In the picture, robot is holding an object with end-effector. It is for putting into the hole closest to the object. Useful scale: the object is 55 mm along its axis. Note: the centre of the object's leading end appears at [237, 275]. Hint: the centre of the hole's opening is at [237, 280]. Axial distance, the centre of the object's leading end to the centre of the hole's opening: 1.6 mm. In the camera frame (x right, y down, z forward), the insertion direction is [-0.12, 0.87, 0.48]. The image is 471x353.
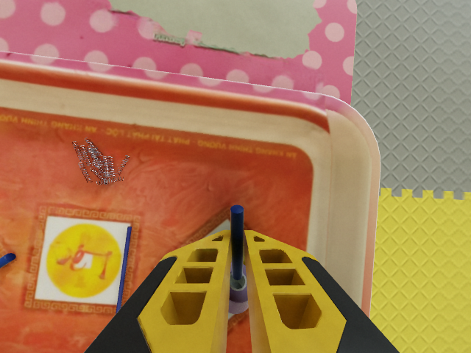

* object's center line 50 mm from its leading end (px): [237, 216]
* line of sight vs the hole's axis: 29°
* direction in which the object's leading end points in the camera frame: [0.01, 0.88, 0.48]
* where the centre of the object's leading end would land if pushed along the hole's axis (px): [237, 276]
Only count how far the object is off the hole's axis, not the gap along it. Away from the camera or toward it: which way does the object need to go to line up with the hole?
toward
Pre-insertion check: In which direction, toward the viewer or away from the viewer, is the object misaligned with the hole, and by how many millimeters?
Away from the viewer, 2.3 mm
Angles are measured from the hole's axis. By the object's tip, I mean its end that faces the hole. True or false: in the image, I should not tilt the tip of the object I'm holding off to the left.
False
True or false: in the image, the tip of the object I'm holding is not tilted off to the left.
True
